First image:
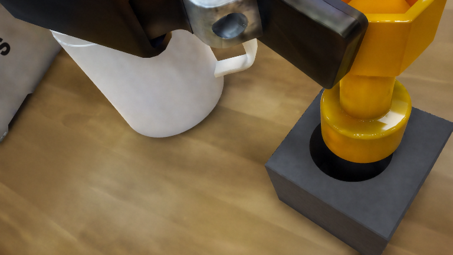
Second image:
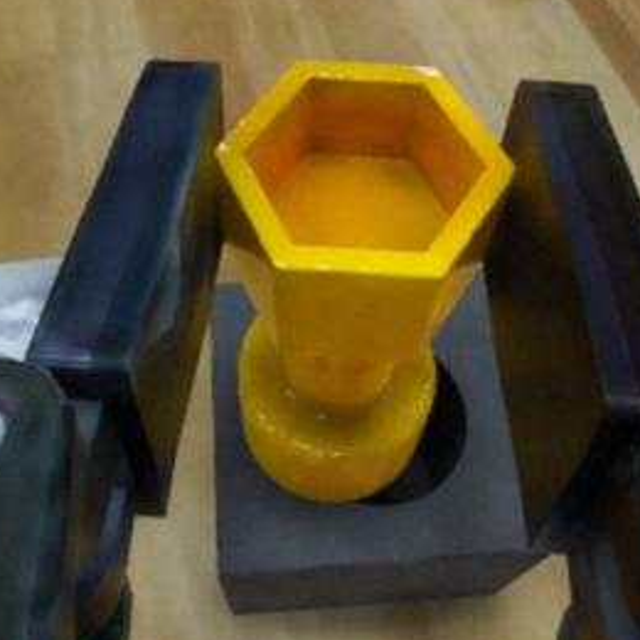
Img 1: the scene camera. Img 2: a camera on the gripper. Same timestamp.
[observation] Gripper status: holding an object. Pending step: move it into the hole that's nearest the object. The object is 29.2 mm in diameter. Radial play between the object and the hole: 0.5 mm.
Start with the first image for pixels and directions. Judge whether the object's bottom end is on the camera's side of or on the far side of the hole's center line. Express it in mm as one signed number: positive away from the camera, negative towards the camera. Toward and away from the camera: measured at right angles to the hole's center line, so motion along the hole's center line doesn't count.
+6.8

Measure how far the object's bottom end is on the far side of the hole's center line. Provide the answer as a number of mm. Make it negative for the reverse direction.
+6.8

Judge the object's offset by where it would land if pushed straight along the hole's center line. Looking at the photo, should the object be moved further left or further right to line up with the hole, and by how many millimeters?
Further left, 3.3 mm

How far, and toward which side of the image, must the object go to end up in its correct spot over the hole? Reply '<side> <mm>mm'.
left 3.3mm

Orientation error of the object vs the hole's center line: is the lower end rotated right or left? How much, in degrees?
0°
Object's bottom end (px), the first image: [360, 130]
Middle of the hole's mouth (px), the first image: [349, 145]
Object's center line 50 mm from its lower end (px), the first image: [371, 36]
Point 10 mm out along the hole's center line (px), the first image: [350, 132]
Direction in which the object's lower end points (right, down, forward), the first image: [0.27, 0.51, 0.82]
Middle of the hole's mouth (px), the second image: [375, 412]
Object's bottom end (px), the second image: [330, 414]
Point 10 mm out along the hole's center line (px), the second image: [381, 389]
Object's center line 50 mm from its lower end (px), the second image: [351, 253]
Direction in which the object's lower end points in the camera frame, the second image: [0.01, 0.55, 0.84]
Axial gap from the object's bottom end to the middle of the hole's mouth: 0.3 mm
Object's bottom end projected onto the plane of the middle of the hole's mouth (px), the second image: [330, 415]
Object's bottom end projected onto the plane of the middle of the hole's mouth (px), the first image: [360, 130]

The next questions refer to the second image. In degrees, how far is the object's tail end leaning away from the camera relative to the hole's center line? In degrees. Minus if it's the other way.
0
